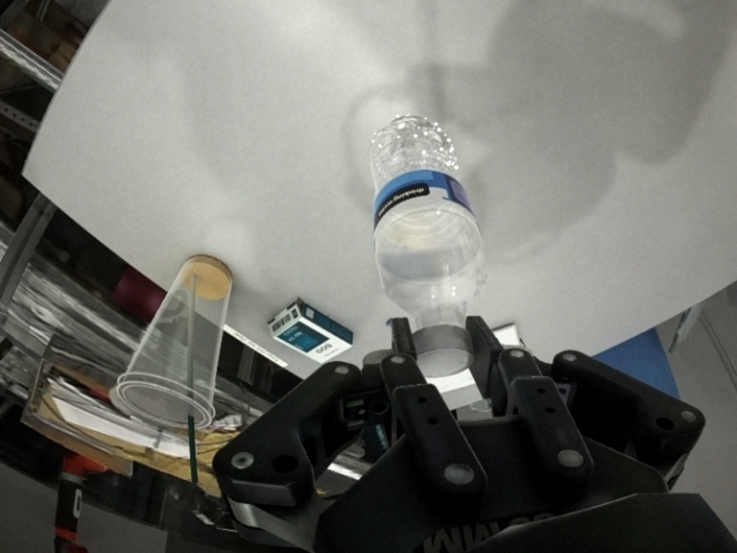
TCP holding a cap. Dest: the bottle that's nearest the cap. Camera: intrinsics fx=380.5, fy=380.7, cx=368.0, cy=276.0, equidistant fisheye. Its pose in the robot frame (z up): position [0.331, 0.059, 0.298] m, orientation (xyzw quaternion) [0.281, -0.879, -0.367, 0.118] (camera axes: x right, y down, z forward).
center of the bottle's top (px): (442, 335)
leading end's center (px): (437, 340)
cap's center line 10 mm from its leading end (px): (440, 361)
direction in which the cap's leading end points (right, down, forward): [-0.01, -0.78, 0.62]
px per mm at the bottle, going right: 2.1
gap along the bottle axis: 7.0 mm
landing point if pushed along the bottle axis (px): (436, 328)

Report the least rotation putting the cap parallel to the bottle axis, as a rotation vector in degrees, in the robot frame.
[5, 4, 0]

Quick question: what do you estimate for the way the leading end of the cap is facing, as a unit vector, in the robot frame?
[0.07, -0.08, -0.99]

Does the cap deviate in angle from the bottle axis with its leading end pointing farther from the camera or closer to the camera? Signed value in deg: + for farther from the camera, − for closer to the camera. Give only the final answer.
-6.1

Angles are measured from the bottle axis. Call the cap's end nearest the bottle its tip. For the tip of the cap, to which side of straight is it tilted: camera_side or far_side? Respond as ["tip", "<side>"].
["tip", "camera_side"]

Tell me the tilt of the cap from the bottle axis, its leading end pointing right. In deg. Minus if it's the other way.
+0.7

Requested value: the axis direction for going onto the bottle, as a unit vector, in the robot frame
[0.00, 0.00, -1.00]

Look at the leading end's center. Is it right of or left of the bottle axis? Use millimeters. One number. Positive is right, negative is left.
-2.7

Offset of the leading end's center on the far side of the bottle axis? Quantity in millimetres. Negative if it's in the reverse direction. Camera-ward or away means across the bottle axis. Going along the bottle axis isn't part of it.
-6.3

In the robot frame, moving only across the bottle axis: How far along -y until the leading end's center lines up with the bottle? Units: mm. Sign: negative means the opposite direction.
-2.2
